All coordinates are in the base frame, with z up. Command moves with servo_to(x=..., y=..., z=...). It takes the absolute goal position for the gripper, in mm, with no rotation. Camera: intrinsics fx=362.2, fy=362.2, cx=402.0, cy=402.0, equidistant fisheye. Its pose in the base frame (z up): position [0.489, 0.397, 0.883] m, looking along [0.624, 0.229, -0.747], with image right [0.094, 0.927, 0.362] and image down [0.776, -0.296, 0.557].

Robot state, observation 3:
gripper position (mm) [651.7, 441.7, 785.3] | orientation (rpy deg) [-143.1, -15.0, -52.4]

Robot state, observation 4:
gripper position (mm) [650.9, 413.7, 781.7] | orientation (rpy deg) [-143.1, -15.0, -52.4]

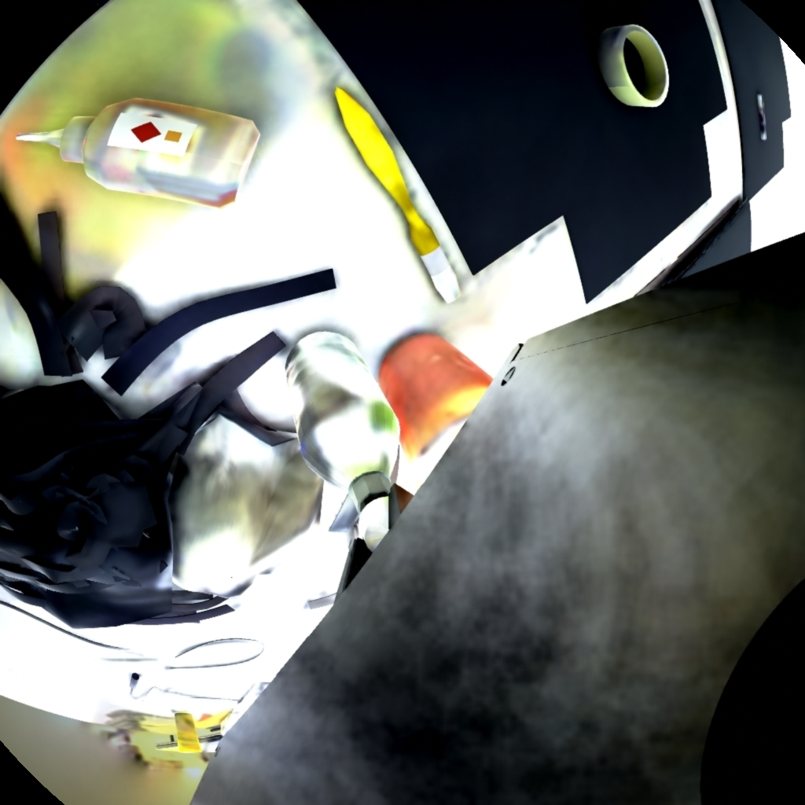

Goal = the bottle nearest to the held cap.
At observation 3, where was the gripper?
[651.7, 441.7, 785.3]
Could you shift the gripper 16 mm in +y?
servo_to(x=650.9, y=429.7, z=781.7)
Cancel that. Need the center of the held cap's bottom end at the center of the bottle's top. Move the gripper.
servo_to(x=651.2, y=413.3, z=770.9)
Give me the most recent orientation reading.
[-143.1, -15.0, -52.4]
